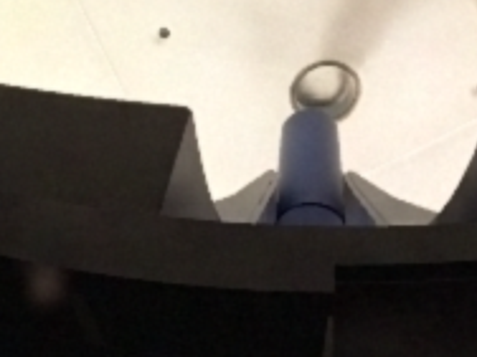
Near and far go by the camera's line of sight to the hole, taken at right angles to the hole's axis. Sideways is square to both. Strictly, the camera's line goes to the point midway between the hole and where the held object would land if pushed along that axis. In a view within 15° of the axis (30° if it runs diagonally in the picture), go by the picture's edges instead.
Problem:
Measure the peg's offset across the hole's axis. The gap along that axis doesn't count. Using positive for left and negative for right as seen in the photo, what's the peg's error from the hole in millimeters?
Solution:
+9.2 mm
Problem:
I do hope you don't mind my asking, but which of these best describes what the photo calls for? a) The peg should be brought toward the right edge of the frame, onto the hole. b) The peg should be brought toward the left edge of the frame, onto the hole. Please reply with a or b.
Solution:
a
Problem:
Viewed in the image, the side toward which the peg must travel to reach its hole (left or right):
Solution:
Right
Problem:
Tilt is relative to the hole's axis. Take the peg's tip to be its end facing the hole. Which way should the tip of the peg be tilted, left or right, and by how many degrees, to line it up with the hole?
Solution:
Left, 9 degrees
